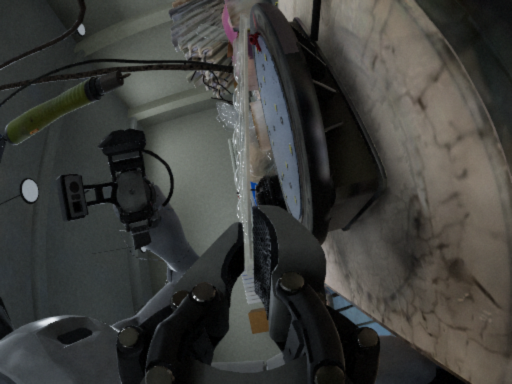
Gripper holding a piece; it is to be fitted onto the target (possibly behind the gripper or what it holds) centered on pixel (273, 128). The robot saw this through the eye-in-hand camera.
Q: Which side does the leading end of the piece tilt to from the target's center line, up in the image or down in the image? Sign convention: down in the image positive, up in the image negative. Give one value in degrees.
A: 11
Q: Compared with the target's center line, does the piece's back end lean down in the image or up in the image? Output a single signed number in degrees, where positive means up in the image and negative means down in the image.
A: 11
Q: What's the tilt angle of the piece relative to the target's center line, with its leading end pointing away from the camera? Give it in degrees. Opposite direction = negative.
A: 0
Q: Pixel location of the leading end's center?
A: (249, 143)
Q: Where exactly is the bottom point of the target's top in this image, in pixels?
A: (291, 215)
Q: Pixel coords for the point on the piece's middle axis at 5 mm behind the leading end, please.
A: (242, 143)
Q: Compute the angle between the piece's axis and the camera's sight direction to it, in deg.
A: 90
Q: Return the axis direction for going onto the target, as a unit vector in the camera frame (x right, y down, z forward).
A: [0.98, -0.22, -0.02]
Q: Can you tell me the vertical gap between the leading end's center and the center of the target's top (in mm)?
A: 22.6
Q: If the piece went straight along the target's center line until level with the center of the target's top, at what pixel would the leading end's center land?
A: (277, 137)
